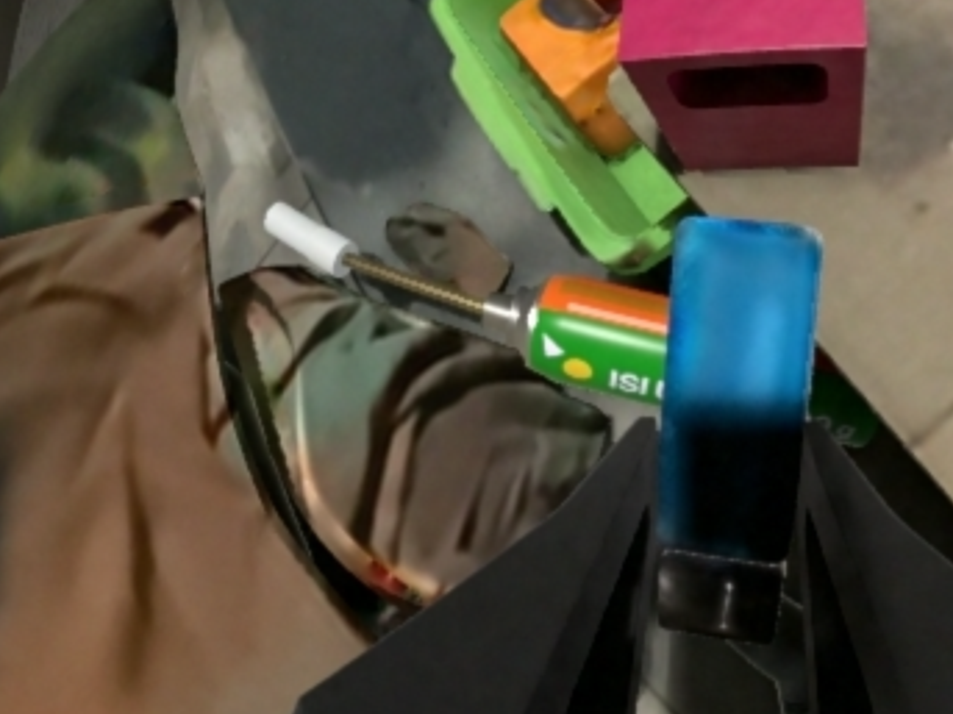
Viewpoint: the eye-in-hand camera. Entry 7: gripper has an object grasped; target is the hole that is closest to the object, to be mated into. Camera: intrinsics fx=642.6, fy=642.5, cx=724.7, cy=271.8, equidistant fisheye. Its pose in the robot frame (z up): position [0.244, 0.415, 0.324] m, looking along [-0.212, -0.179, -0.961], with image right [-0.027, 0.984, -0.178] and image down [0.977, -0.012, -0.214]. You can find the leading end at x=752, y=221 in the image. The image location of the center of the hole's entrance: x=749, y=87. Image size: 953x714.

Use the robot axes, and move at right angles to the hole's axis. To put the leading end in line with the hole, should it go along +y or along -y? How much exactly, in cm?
0.14 cm -y
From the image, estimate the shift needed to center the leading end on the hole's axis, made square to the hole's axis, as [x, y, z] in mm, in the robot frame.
[0.0, -1.4, -3.5]
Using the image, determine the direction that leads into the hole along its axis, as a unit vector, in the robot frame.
[-1.00, 0.00, 0.00]
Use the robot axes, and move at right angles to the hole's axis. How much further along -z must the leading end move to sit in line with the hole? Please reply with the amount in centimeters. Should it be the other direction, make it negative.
0.35
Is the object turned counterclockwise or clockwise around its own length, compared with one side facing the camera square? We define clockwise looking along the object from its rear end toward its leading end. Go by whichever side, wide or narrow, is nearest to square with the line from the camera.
Counterclockwise
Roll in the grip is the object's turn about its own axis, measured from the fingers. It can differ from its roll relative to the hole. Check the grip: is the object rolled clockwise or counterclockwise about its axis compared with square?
Counterclockwise
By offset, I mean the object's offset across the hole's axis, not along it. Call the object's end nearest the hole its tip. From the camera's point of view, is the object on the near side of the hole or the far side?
The near side.
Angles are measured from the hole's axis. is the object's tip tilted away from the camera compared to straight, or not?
no
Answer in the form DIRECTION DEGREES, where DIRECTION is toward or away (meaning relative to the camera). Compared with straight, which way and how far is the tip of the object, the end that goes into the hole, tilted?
toward 13
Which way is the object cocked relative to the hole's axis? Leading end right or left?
Right
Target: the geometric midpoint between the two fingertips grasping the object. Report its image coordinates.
x=729, y=444
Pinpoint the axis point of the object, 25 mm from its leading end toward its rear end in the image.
x=739, y=366
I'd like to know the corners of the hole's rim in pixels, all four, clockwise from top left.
x=661, y=71, x=827, y=62, x=829, y=103, x=681, y=110
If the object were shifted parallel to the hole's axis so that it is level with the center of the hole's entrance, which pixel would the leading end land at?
x=754, y=77
